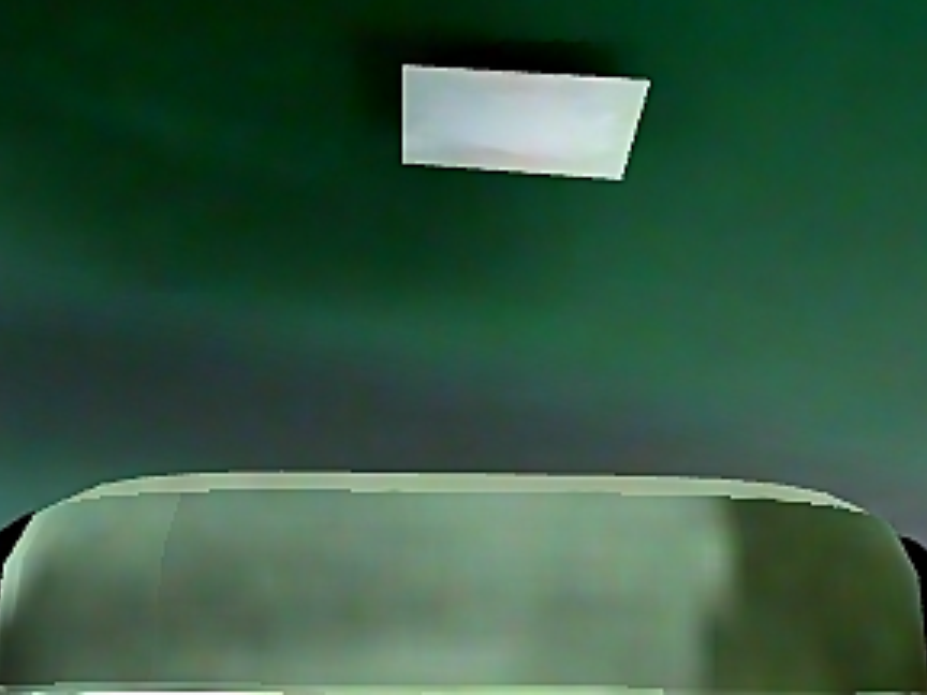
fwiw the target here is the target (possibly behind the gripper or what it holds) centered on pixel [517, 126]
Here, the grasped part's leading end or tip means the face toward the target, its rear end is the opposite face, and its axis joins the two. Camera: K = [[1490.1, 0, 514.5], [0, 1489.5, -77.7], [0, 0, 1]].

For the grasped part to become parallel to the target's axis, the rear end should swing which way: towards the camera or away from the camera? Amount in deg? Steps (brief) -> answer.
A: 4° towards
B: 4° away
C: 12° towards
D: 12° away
If it were straight, the grasped part would be seen about 81° from end-on
It's seen about 85° from end-on
Its rear end leans 85 - 81 = 4° away from the camera, so its leading end points towards the camera
Answer: A

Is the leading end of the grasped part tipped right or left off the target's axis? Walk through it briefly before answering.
Leading end at (465, 554)
10 mm back along its center line: (462, 690)
If it were straight, that would be at (453, 690)
The difference has a component of 8.6 px right
At about 12.64 px/mm, that's 8.6 / 12.64 = 0.7 mm
Its rear end leans asin(0.7 / 10) = 4° that way, so its leading end points left
Answer: left

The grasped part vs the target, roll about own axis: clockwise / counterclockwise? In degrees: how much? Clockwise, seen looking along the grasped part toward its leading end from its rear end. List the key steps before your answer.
Across its leading end, its midline runs from (136, 551) to (790, 558)
Matched to the target, that would run from (137, 551) to (790, 557)
So it's rolled about 0°
Answer: 0°

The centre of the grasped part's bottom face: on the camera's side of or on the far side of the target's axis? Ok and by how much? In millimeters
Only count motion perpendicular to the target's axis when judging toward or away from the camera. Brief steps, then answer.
Leading end at (465, 554), target at (517, 126)
Gap along the axis ≈ 38.8 mm
Pushed straight on, it lands at (501, 124)
Its miss has a component of 0.9 px towards the camera
Scale that way ≈ 4.32 px/mm
Offset = 0.9 / 4.32 = 0.2 mm
Answer: 0.2 mm to the camera's side

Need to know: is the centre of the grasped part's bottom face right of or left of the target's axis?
left

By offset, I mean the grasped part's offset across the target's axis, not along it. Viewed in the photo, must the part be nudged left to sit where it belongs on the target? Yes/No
No
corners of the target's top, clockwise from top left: (393, 65), (648, 85), (625, 181), (402, 163)
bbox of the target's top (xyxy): [393, 65, 648, 181]
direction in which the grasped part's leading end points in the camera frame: [0.01, -0.88, 0.47]
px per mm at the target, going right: 10.4
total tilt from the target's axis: 5°
